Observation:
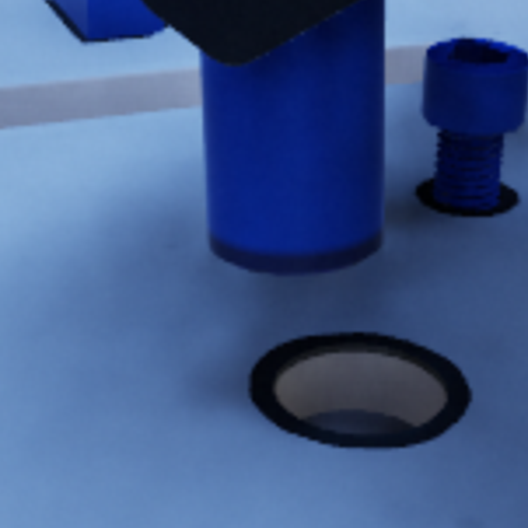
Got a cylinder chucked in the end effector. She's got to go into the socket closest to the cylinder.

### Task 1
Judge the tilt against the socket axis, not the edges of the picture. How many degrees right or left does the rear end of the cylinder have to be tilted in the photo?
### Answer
3.4° right.
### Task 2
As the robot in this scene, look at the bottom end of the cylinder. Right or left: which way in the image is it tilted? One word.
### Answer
right
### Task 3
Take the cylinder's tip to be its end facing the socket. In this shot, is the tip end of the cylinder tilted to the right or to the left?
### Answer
It's tilted to the right.
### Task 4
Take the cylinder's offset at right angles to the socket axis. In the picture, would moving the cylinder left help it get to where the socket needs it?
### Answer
No
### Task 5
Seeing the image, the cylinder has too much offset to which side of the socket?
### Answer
The left
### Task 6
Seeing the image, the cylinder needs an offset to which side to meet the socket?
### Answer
The right
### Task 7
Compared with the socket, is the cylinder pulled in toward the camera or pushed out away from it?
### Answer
Pulled in
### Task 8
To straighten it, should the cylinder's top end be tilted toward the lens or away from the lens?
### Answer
Toward the lens, 4.5 degrees.
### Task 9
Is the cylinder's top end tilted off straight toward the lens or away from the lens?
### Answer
Away from the lens, 4.5 degrees.
